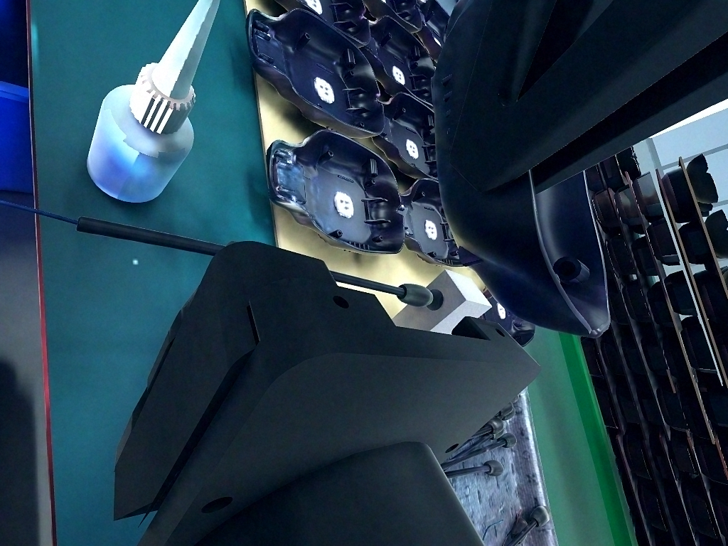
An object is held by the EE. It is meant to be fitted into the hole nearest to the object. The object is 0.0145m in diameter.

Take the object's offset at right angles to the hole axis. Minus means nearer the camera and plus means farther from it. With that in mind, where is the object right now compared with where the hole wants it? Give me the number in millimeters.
-4.0 mm
